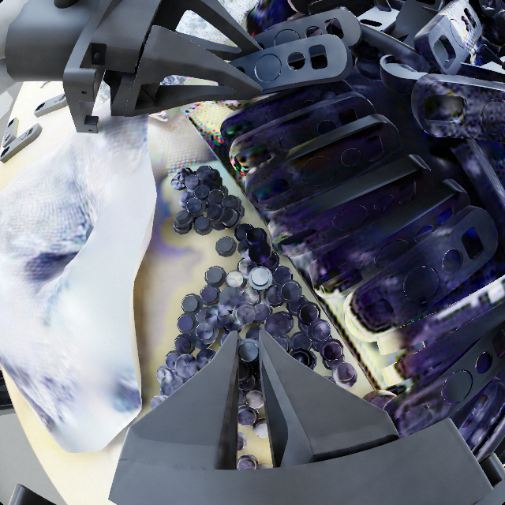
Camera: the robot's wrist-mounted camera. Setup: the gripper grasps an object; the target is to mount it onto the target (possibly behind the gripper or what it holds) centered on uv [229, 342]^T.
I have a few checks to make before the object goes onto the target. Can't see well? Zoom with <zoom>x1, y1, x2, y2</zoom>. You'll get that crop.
<zoom>210, 300, 310, 400</zoom>
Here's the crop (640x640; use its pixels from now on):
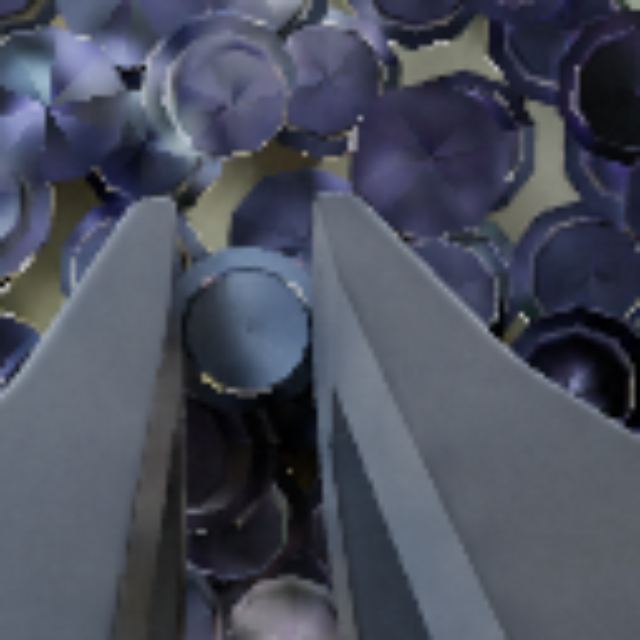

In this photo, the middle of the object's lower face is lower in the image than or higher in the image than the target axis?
lower

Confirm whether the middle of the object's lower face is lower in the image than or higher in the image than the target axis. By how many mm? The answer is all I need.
lower, 4.0 mm

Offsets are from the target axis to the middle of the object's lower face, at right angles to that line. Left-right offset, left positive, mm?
-10.1 mm

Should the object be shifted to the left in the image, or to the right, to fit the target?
It should be shifted to the left.
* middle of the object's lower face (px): (245, 329)
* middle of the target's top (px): (127, 274)
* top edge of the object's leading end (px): (245, 246)
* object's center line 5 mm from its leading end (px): (247, 330)
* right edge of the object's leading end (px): (329, 329)
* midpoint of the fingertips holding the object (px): (245, 260)
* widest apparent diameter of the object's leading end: 169 px
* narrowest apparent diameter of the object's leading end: 161 px
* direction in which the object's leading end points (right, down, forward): [-0.05, 0.37, 0.93]
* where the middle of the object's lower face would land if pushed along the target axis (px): (250, 323)
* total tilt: 7°
